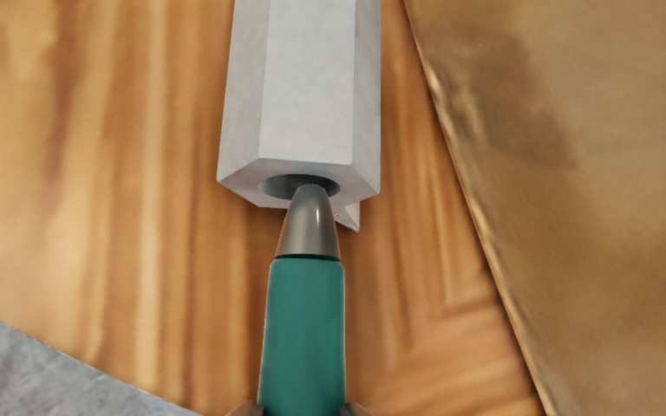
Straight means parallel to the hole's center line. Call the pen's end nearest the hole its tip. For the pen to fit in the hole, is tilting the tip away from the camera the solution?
Yes
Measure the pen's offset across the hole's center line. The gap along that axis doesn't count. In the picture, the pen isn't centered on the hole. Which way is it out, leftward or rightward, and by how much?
Rightward, 1.7 mm
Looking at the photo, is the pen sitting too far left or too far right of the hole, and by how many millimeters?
Too far right, 1.7 mm
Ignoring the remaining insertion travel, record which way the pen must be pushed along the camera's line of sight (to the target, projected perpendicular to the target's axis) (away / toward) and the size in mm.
Away, 4.2 mm
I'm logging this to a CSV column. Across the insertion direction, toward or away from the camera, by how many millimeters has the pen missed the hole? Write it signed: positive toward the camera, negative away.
4.2
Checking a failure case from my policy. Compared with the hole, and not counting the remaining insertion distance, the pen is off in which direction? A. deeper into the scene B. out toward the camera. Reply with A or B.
B
